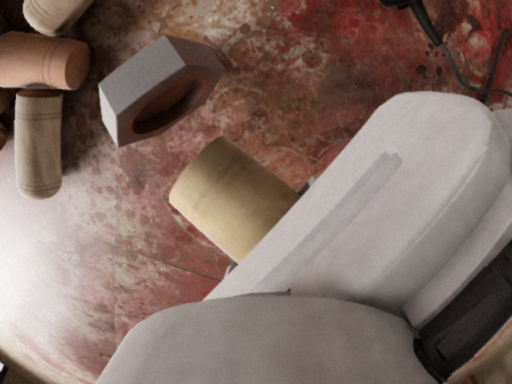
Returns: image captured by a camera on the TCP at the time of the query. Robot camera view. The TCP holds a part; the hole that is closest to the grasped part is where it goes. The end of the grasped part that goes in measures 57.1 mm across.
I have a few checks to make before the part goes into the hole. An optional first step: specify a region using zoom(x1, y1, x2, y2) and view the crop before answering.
zoom(30, 10, 300, 280)
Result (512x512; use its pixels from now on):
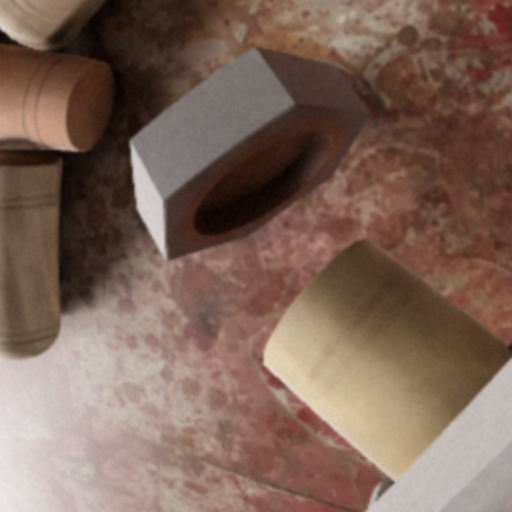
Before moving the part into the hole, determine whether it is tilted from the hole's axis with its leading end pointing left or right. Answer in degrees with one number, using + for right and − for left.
-16
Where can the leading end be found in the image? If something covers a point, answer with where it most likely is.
(316, 301)
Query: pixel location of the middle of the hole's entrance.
(264, 185)
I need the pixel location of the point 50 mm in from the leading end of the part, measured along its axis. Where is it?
(427, 394)
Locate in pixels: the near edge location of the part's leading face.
(302, 289)
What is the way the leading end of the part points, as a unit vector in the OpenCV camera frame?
[-0.77, -0.64, -0.05]
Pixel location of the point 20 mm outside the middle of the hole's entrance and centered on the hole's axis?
(293, 229)
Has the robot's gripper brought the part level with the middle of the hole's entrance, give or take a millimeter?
no
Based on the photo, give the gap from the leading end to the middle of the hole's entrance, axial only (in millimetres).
45.7 mm
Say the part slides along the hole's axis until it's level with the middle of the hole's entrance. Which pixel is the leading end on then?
(247, 197)
